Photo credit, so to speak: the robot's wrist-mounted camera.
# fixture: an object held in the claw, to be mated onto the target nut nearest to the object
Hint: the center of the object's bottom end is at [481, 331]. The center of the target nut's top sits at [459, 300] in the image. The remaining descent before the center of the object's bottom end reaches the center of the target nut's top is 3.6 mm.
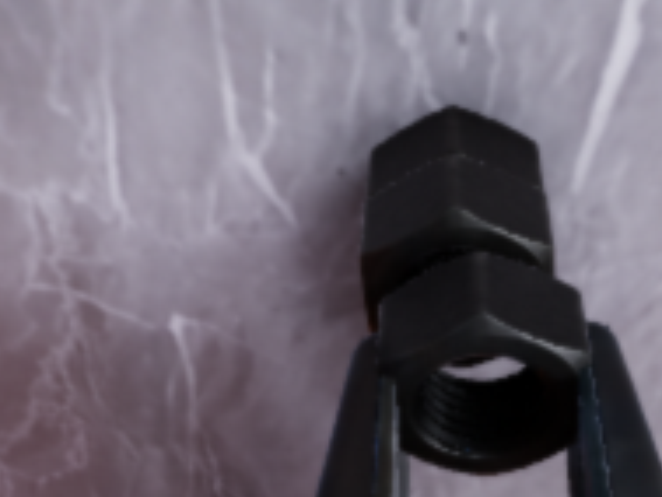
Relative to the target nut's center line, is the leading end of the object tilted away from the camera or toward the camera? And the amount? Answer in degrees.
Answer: Away, 1°
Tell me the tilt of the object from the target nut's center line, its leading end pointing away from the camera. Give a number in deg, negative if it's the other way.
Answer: 1
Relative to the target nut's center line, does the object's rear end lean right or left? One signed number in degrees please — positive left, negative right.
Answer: 0
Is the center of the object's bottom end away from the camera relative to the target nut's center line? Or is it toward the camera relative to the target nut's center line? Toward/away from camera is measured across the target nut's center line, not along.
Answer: Away
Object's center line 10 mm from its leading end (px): [484, 390]
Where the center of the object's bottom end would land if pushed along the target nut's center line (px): [480, 311]
